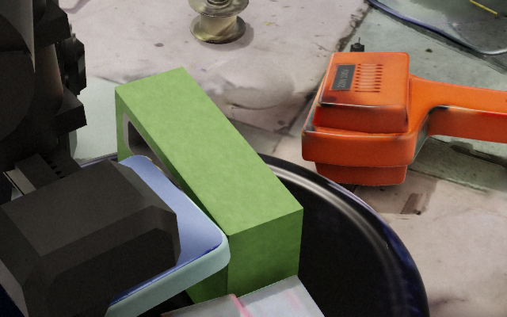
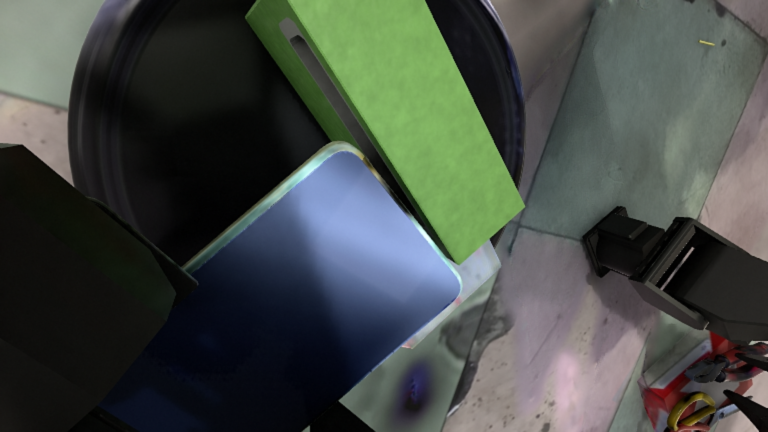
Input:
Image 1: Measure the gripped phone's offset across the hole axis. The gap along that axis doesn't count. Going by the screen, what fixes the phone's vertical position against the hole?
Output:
Bring it higher

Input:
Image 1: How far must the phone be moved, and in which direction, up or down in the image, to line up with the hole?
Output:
12.2 mm up

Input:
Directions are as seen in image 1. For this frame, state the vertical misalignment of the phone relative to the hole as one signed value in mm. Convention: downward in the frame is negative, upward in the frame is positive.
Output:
-12.2 mm

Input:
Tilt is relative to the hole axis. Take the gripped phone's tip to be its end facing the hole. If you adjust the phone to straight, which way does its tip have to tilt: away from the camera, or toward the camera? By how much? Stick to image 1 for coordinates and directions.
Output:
Away from the camera, 2 degrees

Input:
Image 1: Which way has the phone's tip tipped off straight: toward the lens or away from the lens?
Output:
Toward the lens, by 2°.

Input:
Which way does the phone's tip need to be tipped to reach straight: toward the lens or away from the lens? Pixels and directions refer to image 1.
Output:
Away from the lens, by 2°.

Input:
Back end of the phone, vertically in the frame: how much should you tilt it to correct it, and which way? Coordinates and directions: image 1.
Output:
8°, up

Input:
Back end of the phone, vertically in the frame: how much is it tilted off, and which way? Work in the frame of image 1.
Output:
8°, down

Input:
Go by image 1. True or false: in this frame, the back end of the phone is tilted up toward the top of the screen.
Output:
False

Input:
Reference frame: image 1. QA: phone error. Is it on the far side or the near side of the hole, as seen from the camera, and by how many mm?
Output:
Near side, 31.6 mm

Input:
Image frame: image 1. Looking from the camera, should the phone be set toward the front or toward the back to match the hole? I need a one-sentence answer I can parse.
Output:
It should be set toward the back.
